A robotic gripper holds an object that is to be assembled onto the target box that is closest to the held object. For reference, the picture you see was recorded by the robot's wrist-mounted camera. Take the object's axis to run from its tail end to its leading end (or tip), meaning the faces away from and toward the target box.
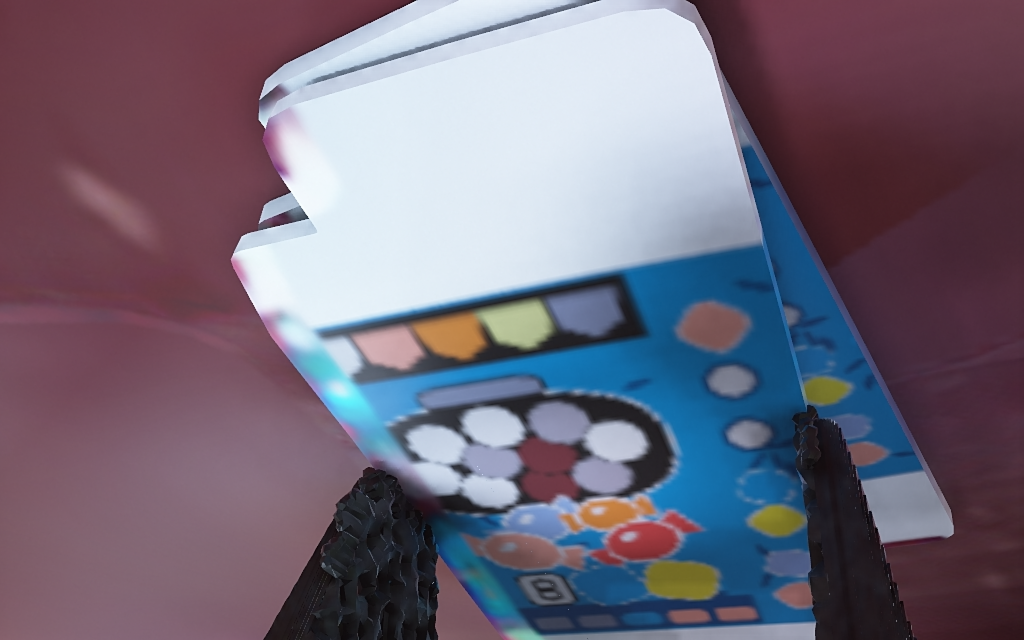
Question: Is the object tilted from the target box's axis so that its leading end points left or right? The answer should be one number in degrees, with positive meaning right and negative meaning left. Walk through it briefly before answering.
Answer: Leading end at [599, 472]
10 mm back along its center line: [593, 535]
If it were straight, that would be at [596, 540]
The difference has a component of 3.0 px left
At about 7.57 px/mm, that's 3.0 / 7.57 = 0.4 mm
Its tail end leans asin(0.4 / 10) = 2° that way, so its leading end points right
So: +2
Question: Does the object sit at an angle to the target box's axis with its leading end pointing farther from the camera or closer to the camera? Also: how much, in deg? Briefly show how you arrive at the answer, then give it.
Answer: If it were straight, the object would be seen about 64° from end-on
It's seen about 55° from end-on
Its tail end leans 64 - 55 = 9° closer to the camera, so its leading end points farther from the camera
So: farther, 9°
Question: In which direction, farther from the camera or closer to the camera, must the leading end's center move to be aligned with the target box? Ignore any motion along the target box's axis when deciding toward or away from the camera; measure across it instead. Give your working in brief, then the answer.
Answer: Leading end at [599, 472], target box at [644, 386]
Gap along the axis ≈ 12.7 mm
Pushed straight on, it lands at [602, 393]
Its miss has a component of 9.2 px farther from the camera
Scale that way ≈ 3.59 px/mm
Offset = 9.2 / 3.59 = 2.6 mm
So: closer
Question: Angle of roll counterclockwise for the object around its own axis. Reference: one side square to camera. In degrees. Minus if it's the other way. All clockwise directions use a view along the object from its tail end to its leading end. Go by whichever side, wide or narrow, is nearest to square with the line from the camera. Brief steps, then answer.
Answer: Across its leading end, its midline runs from [408, 493] to [820, 449]
Square to the camera, that would run from [389, 450] to [818, 495]
So it's rolled about 20° counterclockwise
So: +20
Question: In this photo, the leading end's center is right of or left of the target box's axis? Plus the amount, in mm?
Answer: left, 6.1 mm
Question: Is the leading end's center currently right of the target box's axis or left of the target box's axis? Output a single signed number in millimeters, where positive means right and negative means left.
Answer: -6.1
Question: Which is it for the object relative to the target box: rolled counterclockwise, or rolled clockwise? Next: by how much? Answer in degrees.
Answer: clockwise, 9°
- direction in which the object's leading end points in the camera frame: [0.13, -0.72, 0.68]
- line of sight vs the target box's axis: 59°
